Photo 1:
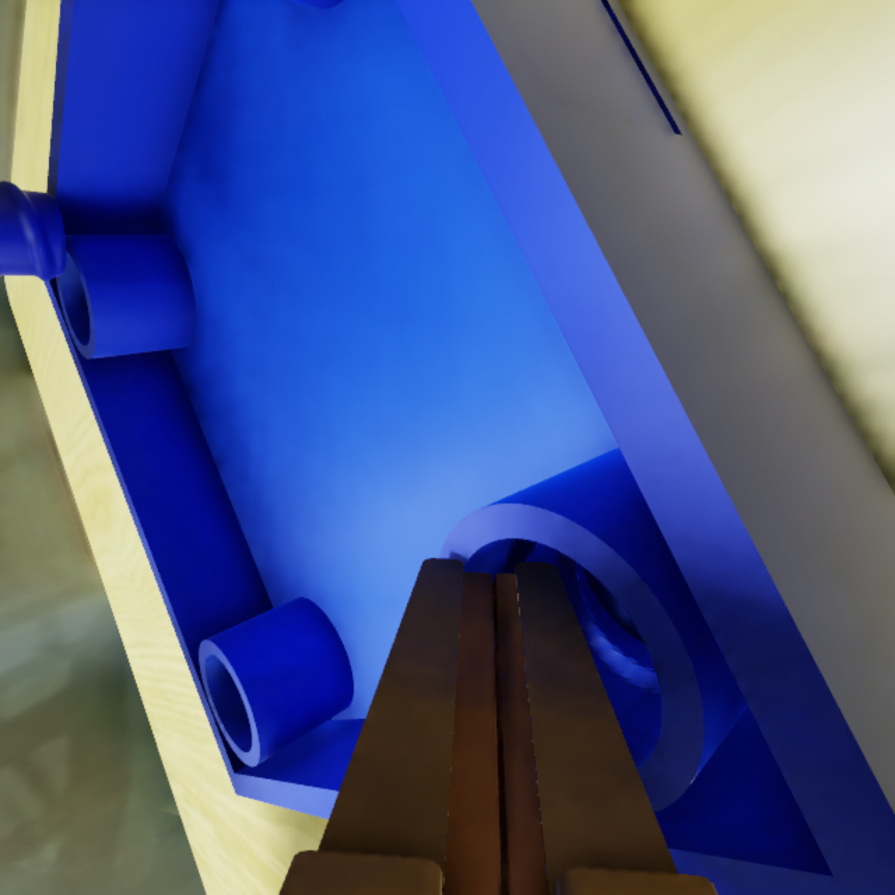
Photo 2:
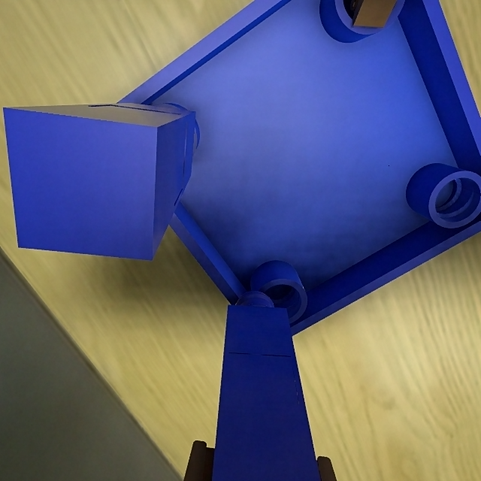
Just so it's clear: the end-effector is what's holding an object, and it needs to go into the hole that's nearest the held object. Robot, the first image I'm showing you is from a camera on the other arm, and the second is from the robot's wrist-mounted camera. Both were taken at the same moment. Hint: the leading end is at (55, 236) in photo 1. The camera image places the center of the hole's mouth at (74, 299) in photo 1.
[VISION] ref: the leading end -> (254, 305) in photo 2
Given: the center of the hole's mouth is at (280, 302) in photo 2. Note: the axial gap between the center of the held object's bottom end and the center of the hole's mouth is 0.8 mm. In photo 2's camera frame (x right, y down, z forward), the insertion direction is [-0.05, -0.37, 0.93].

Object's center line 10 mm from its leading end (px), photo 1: (7, 233)
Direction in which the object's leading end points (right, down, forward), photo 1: [0.72, -0.17, 0.68]
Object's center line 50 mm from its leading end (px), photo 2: (256, 364)
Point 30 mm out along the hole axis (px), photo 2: (290, 334)
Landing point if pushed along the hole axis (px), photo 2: (254, 304)
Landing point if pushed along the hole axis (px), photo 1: (59, 236)
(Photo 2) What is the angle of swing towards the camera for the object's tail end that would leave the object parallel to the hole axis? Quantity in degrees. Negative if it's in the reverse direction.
-1
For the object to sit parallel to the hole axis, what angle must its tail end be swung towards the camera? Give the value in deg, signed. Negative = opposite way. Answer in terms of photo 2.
-1
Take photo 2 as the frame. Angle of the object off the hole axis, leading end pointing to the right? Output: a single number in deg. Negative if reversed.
4
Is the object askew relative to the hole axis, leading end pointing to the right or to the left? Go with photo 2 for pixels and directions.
Right
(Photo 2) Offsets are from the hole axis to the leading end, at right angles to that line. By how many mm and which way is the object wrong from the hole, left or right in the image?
15 mm left
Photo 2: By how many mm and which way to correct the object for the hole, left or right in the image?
15 mm right
